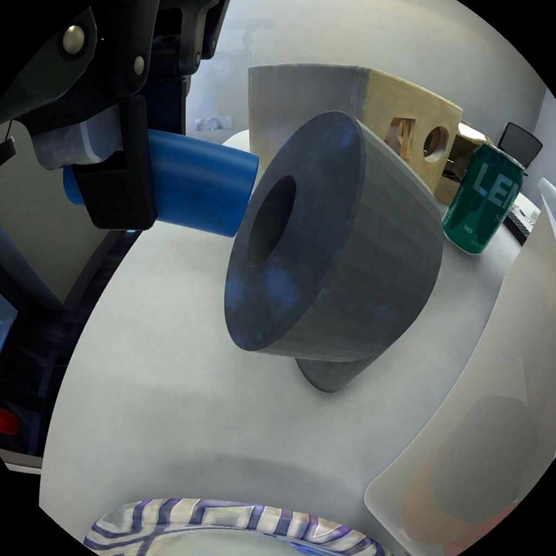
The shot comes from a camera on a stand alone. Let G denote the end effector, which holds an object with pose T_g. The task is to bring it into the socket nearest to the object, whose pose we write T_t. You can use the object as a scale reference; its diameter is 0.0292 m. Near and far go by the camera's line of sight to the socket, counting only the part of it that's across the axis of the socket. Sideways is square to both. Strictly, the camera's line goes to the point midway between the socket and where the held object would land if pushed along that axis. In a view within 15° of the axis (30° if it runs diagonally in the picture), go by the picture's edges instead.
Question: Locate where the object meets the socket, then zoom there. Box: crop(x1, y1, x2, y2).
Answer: crop(150, 120, 410, 380)
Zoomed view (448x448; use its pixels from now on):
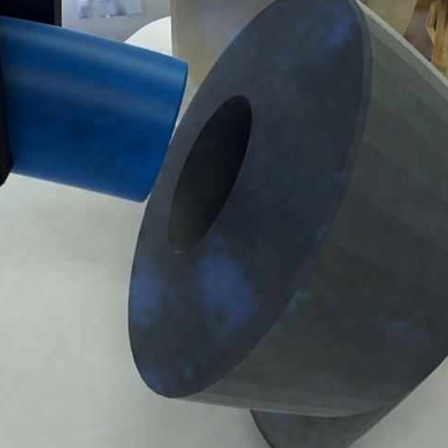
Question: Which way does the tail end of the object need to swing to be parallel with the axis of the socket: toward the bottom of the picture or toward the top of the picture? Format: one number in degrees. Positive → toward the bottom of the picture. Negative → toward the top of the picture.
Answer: -6
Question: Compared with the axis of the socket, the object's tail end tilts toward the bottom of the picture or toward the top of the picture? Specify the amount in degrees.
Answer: down, 6°
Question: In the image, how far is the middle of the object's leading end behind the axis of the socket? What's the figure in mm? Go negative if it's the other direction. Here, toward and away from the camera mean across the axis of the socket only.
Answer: -0.6
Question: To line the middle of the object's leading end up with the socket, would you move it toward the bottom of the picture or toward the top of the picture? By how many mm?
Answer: down, 4.2 mm
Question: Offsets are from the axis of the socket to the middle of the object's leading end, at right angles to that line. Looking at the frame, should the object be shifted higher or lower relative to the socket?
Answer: Lower
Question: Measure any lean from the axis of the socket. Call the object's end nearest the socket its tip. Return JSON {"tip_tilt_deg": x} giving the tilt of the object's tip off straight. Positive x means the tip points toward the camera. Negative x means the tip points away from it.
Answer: {"tip_tilt_deg": 3}
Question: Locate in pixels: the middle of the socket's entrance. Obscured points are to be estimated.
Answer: (204, 171)
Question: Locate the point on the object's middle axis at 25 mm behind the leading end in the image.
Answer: (39, 100)
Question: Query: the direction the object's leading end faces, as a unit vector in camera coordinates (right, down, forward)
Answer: [0.92, 0.20, 0.34]
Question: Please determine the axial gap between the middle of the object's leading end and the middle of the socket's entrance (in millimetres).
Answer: 11.3 mm
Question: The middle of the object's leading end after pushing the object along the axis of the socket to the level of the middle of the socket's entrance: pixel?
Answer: (213, 153)
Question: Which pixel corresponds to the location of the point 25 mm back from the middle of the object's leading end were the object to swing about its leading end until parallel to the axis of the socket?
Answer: (42, 87)
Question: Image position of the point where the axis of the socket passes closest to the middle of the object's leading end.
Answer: (153, 151)
